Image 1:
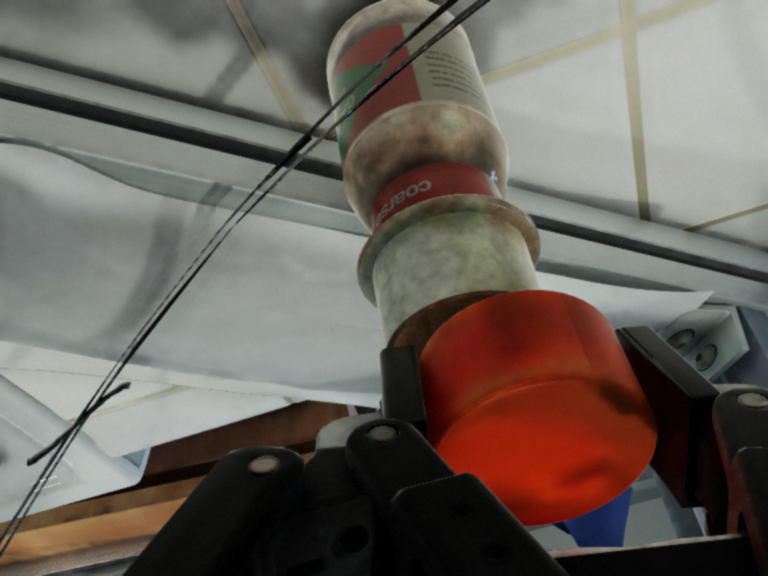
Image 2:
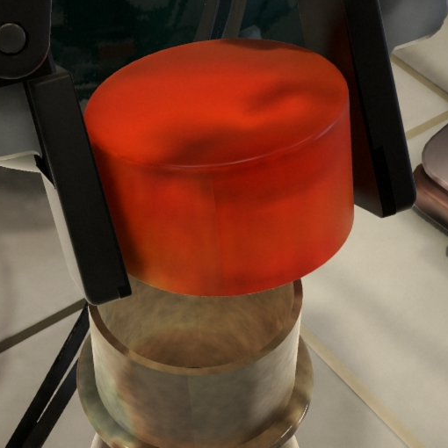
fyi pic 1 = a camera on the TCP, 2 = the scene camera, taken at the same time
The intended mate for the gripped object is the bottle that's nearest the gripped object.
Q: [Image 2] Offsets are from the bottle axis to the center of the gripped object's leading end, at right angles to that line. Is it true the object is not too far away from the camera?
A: No
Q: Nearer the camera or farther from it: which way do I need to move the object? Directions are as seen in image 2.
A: Nearer the camera.
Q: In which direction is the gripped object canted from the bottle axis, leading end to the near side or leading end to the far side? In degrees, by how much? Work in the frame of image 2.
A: Near side, 11°
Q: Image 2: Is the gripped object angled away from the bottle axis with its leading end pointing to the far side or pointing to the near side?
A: Near side
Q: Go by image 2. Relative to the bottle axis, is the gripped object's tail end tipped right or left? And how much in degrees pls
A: Left, 7°
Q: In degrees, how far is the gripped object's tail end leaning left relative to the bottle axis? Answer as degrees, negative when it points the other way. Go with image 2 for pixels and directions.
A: 7
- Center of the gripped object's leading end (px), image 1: [516, 368]
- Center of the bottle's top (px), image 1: [469, 344]
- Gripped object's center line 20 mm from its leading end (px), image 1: [539, 441]
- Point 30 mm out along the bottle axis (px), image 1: [500, 466]
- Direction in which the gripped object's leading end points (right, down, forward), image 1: [-0.08, -0.62, 0.78]
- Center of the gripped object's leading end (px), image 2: [228, 220]
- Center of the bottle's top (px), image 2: [194, 288]
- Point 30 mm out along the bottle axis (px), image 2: [193, 162]
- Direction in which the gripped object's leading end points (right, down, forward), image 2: [0.15, 0.83, 0.54]
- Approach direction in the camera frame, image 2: [0.05, 0.71, 0.70]
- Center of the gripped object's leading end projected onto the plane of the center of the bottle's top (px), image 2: [227, 260]
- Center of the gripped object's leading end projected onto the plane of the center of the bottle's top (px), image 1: [505, 329]
